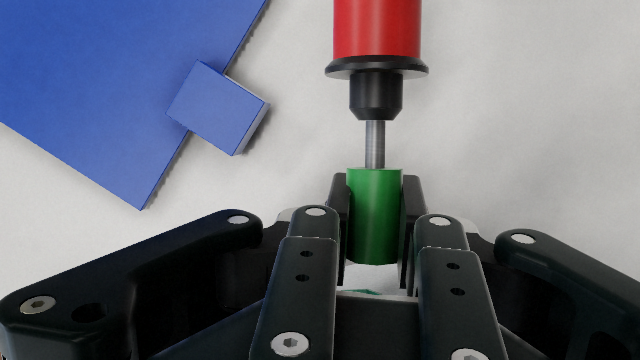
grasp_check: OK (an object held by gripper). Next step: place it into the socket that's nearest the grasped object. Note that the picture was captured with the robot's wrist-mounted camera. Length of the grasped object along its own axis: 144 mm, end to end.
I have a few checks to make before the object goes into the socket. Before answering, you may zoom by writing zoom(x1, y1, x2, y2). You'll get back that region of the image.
zoom(230, 70, 500, 340)
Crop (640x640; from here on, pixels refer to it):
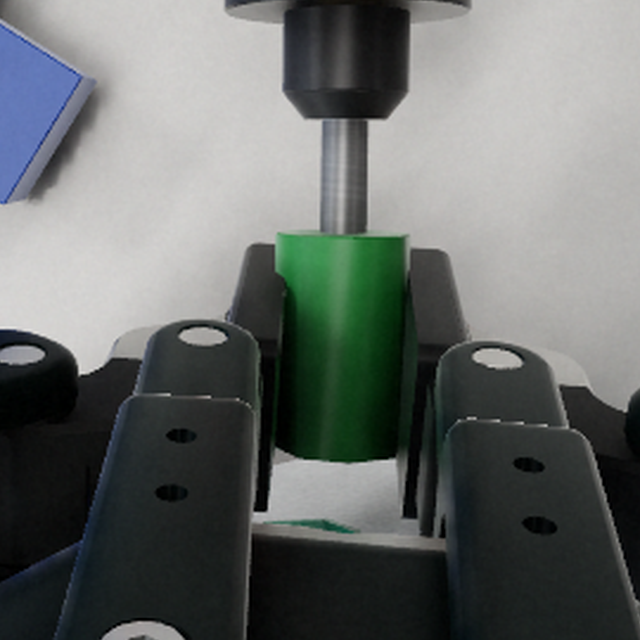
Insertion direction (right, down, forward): [0.16, 0.99, 0.06]

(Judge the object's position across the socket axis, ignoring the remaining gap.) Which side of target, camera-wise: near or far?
Far.

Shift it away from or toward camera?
Toward
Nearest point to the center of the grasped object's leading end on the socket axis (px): (258, 465)
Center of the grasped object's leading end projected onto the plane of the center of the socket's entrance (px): (352, 526)
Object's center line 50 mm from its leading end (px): (345, 58)
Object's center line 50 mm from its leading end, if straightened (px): (281, 64)
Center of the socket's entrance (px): (271, 545)

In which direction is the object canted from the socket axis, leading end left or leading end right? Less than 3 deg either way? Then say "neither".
Left
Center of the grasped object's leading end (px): (340, 448)
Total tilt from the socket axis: 9 deg
